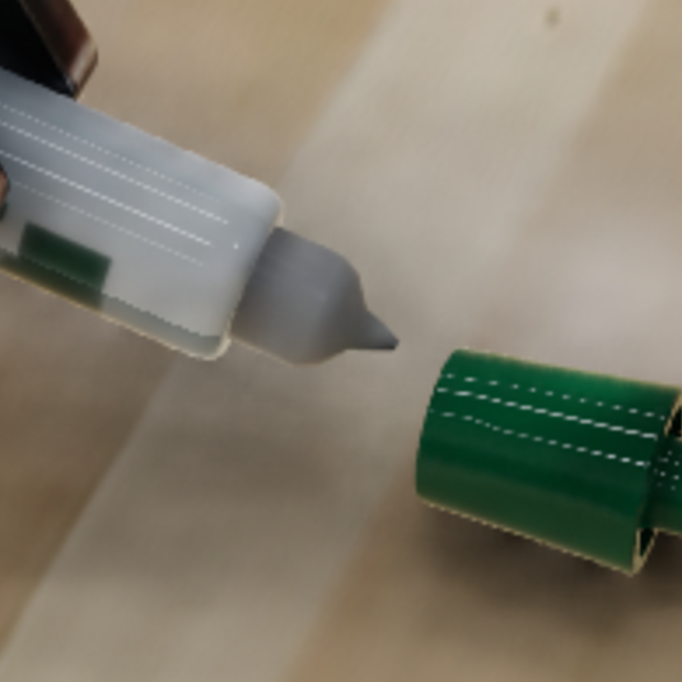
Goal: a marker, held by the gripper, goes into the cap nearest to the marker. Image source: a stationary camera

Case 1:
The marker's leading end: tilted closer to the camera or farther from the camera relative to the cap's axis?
farther
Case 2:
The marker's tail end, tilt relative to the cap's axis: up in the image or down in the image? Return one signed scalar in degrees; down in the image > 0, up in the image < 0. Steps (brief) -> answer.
Leading end at x=396, y=345
30 mm back along its center line: x=108, y=217
If it were straight, that would be at x=105, y=270
The difference has a component of 51.0 px up in the image
At about 10.46 px/mm, that's 51.0 / 10.46 = 4.9 mm
Its tail end leans asin(4.9 / 30) = 9° that way, so its leading end points down in the image
Answer: -9
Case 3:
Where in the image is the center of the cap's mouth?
x=439, y=423
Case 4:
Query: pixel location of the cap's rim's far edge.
x=452, y=426
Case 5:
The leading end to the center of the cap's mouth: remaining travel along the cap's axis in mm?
5.8 mm
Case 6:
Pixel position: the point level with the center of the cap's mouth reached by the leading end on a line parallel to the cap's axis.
x=455, y=360
